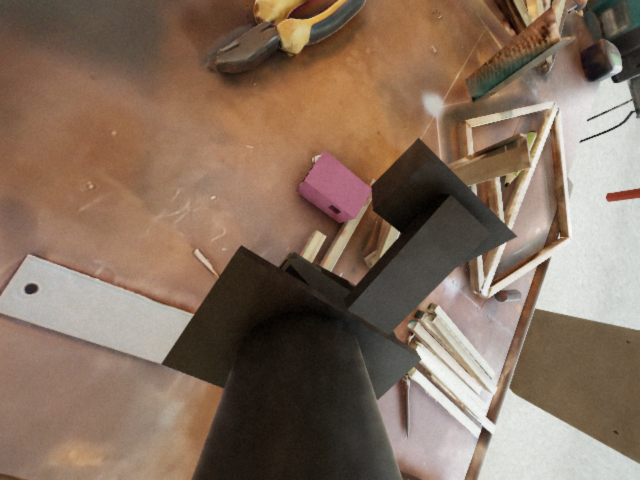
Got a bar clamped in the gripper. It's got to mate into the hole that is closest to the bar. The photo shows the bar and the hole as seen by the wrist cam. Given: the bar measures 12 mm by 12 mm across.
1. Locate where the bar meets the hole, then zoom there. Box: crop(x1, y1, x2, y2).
crop(270, 180, 370, 280)
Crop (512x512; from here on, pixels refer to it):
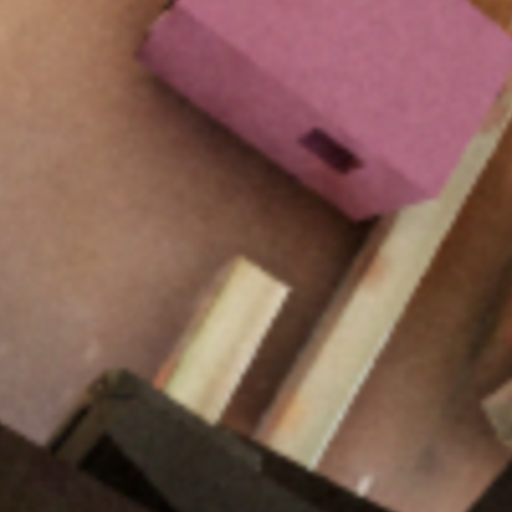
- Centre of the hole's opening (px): (330, 152)
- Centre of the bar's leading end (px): (253, 279)
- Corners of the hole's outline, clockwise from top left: (294, 139), (317, 127), (368, 164), (342, 175)
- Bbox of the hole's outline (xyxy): [294, 127, 368, 175]
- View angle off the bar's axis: 69°
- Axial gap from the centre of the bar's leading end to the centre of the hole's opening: 30.3 mm
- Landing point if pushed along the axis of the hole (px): (328, 155)
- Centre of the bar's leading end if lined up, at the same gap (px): (254, 276)
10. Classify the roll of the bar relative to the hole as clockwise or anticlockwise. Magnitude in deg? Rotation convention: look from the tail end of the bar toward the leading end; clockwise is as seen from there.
Hard to tell from this view: somewhere between 7° clockwise and 33° anticlockwise. A closer look or another angle would help.
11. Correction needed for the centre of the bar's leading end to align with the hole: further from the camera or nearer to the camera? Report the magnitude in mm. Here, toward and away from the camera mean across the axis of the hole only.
Hard to tell from this view: probably between 7.0 mm nearer and 5.0 mm further. A closer look or another angle would help.
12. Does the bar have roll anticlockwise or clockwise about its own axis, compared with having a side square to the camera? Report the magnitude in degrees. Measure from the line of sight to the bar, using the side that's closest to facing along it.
Unclear from this view: somewhere between 25° clockwise and 15° anticlockwise. A closer look or another angle would help.
